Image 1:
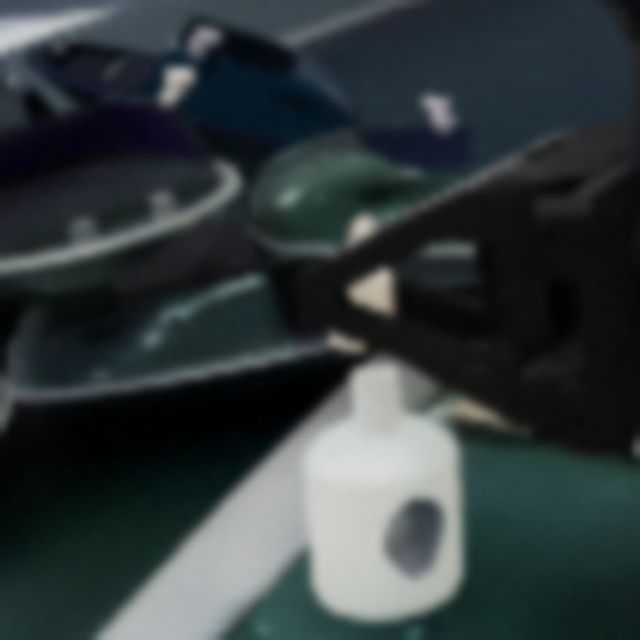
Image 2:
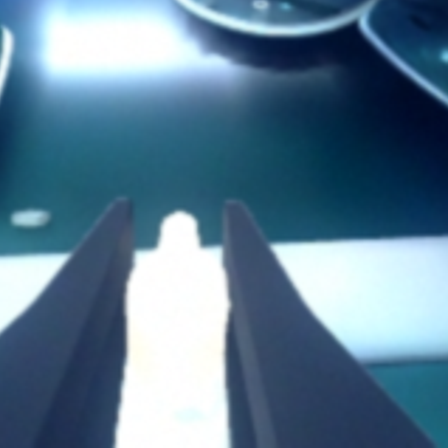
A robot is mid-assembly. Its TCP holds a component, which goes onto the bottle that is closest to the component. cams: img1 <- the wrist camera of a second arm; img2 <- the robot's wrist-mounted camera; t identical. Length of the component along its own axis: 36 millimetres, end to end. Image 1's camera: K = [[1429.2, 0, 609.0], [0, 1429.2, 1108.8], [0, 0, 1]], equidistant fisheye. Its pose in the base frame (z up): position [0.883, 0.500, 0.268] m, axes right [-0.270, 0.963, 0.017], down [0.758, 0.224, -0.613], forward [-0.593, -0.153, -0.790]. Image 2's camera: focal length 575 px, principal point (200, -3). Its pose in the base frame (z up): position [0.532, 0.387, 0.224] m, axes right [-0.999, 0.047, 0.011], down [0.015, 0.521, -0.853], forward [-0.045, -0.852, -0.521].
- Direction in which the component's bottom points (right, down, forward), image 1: [-0.06, 0.59, 0.80]
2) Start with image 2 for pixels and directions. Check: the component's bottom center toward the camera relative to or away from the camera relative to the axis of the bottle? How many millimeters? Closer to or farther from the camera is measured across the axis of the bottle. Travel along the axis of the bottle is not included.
2.1 mm away
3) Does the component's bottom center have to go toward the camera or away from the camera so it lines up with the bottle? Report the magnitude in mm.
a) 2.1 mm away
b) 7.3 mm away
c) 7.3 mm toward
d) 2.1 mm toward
d
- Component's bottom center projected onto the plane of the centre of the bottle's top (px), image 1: (364, 375)
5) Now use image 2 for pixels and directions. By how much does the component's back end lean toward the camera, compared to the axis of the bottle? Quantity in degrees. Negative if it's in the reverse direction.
3
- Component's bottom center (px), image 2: (177, 345)
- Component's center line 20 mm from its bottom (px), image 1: (360, 273)
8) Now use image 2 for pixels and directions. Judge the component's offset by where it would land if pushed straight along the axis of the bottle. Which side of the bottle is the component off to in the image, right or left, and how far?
Left, 1.9 mm
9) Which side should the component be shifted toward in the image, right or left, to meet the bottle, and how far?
Right, 1.9 mm
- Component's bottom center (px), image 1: (361, 338)
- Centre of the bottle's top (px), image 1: (374, 373)
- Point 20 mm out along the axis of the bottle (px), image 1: (369, 309)
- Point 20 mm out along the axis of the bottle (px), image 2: (188, 331)
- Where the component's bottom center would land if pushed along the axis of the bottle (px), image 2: (177, 379)
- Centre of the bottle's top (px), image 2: (188, 392)
